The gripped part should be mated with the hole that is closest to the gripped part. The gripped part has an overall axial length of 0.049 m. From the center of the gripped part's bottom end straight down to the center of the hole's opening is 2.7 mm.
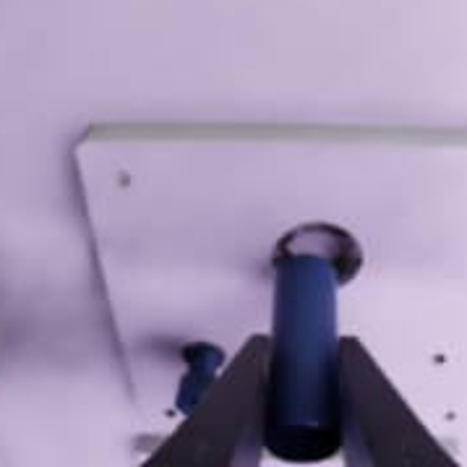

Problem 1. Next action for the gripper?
Move the gripped part 3.0 mm to the right and 3.4 mm nearer to the camera. Then guide it straight in.

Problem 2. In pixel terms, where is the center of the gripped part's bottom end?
(305, 275)

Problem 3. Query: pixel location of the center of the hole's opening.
(317, 258)

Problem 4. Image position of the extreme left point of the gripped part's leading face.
(273, 275)

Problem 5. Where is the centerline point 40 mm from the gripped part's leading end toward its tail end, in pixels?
(303, 408)

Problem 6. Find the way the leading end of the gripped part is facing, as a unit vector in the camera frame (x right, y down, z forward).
[-0.03, -0.64, 0.77]

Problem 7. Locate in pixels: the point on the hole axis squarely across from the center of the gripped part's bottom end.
(317, 265)

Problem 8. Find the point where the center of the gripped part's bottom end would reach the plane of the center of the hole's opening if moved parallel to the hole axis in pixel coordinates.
(305, 268)
